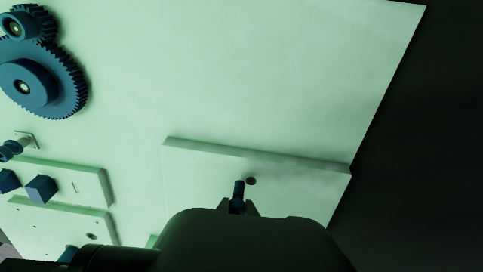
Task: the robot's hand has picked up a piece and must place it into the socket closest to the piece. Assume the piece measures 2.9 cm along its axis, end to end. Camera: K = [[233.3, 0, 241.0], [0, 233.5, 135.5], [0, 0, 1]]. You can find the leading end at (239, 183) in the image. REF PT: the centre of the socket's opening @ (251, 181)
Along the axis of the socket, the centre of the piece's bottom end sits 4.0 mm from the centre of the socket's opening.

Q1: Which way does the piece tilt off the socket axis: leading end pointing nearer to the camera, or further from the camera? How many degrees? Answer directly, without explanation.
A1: nearer, 3 degrees

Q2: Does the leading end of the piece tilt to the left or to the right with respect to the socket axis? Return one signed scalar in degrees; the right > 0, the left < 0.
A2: 0

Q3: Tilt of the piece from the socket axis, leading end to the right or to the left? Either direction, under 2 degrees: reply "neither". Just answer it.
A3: neither
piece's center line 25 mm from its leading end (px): (236, 209)
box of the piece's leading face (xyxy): [234, 179, 245, 186]
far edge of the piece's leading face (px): (239, 186)
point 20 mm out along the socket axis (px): (249, 200)
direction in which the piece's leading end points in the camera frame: [0.10, -0.58, 0.81]
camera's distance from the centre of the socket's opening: 19.4 cm
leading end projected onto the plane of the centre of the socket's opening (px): (240, 179)
